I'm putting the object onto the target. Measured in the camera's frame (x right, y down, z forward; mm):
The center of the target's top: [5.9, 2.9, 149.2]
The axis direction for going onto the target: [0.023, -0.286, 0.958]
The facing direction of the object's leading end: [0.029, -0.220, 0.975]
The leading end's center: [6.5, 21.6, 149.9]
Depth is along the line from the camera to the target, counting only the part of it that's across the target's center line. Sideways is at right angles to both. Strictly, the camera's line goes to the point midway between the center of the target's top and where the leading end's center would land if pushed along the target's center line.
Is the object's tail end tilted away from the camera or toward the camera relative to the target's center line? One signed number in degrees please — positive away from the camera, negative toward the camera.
-4

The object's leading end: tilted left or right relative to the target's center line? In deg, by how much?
0°

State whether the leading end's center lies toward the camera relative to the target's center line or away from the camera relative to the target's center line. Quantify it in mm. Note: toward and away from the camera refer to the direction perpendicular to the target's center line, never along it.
away, 18.1 mm
